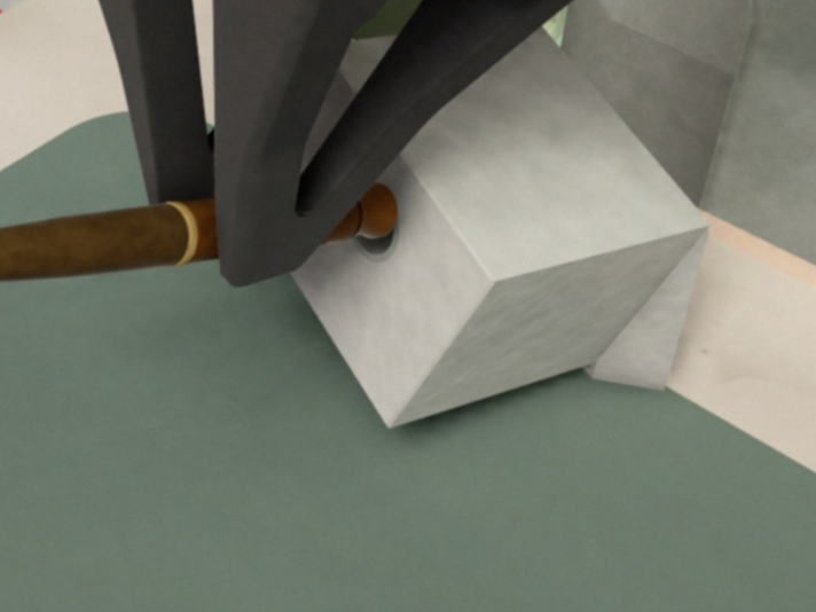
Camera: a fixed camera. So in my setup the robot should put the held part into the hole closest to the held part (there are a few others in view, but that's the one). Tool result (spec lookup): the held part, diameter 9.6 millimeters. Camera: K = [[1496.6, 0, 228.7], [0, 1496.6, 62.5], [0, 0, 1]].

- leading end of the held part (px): (377, 209)
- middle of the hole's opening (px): (372, 223)
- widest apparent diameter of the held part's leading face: 57 px
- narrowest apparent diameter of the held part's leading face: 43 px
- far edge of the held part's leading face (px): (356, 213)
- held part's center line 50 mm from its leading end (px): (161, 235)
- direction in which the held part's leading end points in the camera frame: [0.70, -0.01, 0.71]
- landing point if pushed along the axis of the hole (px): (398, 205)
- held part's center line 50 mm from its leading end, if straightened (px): (126, 262)
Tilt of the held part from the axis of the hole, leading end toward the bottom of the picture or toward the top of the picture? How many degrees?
down, 3.1°
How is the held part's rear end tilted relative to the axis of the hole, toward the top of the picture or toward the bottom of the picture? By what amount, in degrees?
up, 3.1°
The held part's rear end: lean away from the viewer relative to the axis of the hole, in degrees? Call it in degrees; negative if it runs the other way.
-11.5
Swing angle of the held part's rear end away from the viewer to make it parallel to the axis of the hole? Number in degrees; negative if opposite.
11.5
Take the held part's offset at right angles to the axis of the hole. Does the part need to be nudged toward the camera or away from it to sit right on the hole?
Away from it
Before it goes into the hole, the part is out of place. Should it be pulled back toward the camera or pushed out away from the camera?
Pushed out
